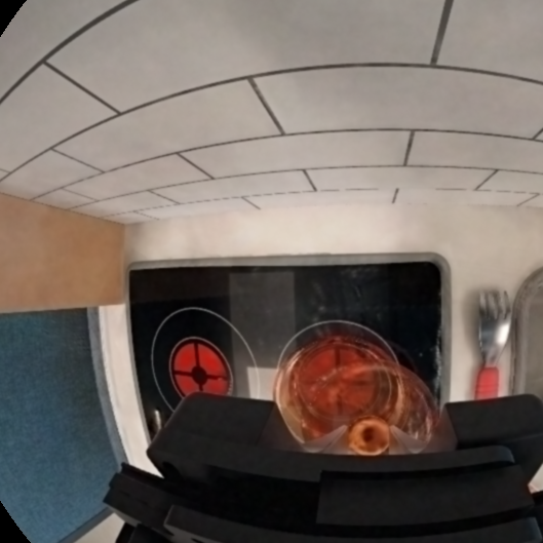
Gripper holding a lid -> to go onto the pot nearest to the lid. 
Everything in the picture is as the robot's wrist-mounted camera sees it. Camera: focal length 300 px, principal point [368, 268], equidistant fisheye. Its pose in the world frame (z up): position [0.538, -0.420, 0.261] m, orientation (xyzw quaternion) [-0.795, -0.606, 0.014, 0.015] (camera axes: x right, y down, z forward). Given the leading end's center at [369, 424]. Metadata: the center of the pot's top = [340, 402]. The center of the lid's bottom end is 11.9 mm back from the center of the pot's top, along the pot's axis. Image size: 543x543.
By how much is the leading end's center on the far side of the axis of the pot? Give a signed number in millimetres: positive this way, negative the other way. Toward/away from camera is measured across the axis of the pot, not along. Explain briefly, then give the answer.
Leading end at [369, 424], pot at [340, 402]
Gap along the axis ≈ 11.9 mm
Pushed straight on, it lands at [369, 416]
Its miss has a component of 10.4 px further from the camera
Scale that way ≈ 1.38 px/mm
Offset = 10.4 / 1.38 = 7.5 mm
=> +7.5

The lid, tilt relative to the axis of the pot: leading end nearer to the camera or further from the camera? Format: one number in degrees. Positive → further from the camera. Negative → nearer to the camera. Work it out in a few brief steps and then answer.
If it were straight, the lid would be seen about 27° from end-on
It's seen about 16° from end-on
Its rear end leans 27 - 16 = 11° nearer to the camera, so its leading end points further from the camera
=> +11

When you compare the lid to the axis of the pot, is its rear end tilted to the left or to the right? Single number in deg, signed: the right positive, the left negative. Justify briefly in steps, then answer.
Leading end at [369, 424]
20 mm back along its center line: [368, 434]
If it were straight, that would be at [369, 441]
The difference has a component of 1.5 px to the left
At about 1.85 px/mm, that's 1.5 / 1.85 = 0.8 mm
Its rear end leans asin(0.8 / 20) = 2° that way, so its leading end points to the right
=> -2

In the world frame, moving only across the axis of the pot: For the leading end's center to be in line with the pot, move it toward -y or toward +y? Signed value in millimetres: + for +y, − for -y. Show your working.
Move to the right ≈ -19.5 mm, along [0.37, 0.93, 0.00]
Move further from the camera ≈ -7.5 mm, along [0.93, -0.37, 0.00]
y: -19.5 × 0.93 + -7.5 × -0.37 = -15.4 mm
=> -15.4

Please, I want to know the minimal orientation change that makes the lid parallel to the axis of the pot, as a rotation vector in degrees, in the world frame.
[2, 11, 0]

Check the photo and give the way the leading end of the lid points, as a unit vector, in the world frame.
[0.20, -0.04, -0.98]

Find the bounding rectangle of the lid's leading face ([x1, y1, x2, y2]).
[301, 358, 437, 483]

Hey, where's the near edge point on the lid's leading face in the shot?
[377, 358]

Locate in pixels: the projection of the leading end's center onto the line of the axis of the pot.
[338, 410]
